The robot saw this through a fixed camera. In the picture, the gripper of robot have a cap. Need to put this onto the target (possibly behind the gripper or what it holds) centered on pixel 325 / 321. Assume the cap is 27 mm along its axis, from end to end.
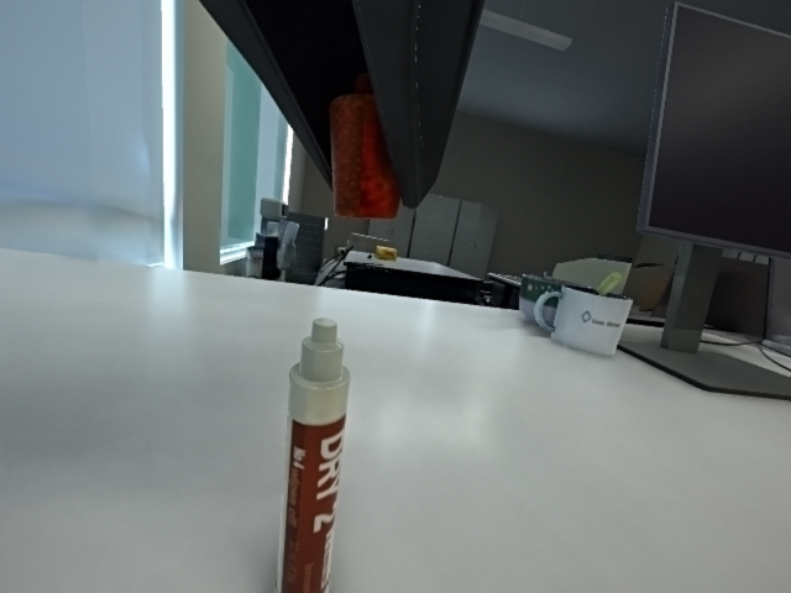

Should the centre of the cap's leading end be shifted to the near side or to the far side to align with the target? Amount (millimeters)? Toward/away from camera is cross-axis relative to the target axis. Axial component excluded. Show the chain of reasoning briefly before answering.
Leading end at [366, 216], target at [325, 321]
Gap along the axis ≈ 29.2 mm
Pushed straight on, it lands at [350, 333]
Its miss has a component of 9.4 px to the near side
Scale that way ≈ 1.29 px/mm
Offset = 9.4 / 1.29 = 7.3 mm
Answer: 7.3 mm to the far side
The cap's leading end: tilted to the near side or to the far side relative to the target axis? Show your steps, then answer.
If it were straight, the cap would be seen about 92° from end-on
It's seen about 88° from end-on
Its top leans 92 - 88 = 4° to the near side, so its leading end points to the far side
Answer: Far side
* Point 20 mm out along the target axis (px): [333, 249]
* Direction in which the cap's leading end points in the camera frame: [-0.04, 0.95, 0.30]
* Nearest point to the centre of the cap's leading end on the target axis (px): [337, 212]
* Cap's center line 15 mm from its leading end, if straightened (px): [375, 148]
